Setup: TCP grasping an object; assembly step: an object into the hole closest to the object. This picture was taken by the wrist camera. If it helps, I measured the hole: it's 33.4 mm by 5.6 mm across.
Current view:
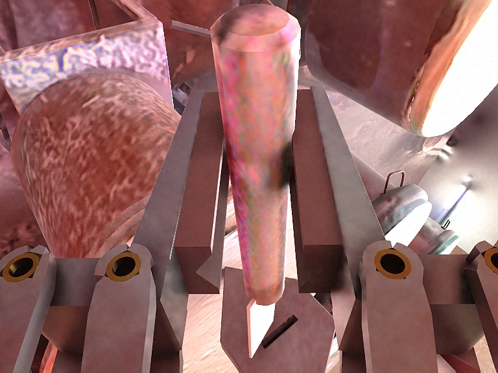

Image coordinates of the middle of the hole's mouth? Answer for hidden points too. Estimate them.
(279, 331)
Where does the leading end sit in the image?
(261, 338)
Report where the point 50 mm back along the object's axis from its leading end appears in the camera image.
(261, 312)
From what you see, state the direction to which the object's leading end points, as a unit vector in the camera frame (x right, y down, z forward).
[0.03, 0.63, 0.78]
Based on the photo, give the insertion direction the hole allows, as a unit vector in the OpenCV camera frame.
[0.03, 0.64, 0.77]
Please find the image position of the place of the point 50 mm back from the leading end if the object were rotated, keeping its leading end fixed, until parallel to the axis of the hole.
(261, 311)
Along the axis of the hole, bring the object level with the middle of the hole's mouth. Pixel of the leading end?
(261, 344)
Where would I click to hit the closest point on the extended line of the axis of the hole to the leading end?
(280, 324)
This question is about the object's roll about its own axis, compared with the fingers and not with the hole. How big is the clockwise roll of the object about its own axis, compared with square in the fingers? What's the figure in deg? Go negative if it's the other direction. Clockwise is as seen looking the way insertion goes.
31.2
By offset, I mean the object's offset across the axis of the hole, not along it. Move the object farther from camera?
Yes
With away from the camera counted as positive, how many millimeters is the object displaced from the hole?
-10.3 mm
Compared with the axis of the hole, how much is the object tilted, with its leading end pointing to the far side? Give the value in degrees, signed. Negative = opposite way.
0.8
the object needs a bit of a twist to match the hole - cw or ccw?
cw
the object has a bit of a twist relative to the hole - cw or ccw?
ccw
